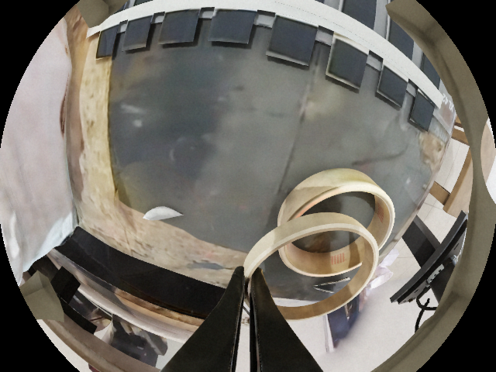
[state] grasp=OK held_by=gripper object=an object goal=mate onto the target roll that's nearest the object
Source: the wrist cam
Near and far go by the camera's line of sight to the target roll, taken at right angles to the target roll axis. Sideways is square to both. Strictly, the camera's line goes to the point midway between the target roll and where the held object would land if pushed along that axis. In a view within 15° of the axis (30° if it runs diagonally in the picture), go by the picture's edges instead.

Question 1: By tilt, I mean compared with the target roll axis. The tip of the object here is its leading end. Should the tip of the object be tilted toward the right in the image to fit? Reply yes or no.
yes

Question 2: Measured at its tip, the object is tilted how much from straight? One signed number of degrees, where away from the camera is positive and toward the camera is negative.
+7°

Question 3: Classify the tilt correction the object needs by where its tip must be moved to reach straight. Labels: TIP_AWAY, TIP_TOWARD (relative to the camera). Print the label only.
TIP_TOWARD

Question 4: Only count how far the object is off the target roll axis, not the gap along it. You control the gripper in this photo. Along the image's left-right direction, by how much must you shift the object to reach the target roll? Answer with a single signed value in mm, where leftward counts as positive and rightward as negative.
-25.5 mm

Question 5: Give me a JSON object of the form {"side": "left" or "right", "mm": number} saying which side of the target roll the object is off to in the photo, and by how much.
{"side": "left", "mm": 25.5}

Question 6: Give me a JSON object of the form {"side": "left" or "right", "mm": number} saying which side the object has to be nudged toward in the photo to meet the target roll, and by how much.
{"side": "right", "mm": 25.5}
